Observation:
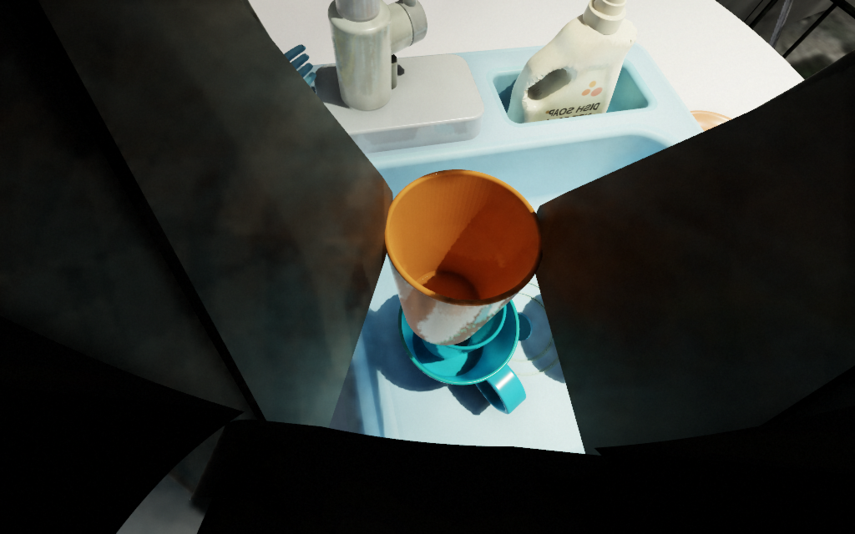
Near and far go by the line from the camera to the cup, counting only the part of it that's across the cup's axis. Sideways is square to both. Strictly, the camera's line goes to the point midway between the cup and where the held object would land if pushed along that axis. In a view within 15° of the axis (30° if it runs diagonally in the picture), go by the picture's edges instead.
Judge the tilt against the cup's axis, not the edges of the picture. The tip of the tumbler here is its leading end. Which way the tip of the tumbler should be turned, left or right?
It should be turned to the left.
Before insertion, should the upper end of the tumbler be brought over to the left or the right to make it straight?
right
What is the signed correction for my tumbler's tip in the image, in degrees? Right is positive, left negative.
-3°
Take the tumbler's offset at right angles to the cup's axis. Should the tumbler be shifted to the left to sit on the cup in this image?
No
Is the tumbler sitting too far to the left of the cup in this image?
Yes
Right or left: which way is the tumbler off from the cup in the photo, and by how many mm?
Left, 6.3 mm
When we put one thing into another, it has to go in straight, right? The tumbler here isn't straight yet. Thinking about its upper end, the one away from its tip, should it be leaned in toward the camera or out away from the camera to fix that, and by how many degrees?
In toward the camera, 3 degrees.
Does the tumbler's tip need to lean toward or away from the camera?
It needs to lean away from the camera.
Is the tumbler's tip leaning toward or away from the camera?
It's leaning toward the camera.
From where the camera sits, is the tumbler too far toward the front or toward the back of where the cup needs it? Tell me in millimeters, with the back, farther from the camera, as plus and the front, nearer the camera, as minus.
-13.4 mm
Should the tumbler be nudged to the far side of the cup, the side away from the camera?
Yes
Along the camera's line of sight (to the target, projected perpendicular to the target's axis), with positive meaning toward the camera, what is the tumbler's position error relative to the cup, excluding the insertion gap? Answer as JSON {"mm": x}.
{"mm": 13.4}
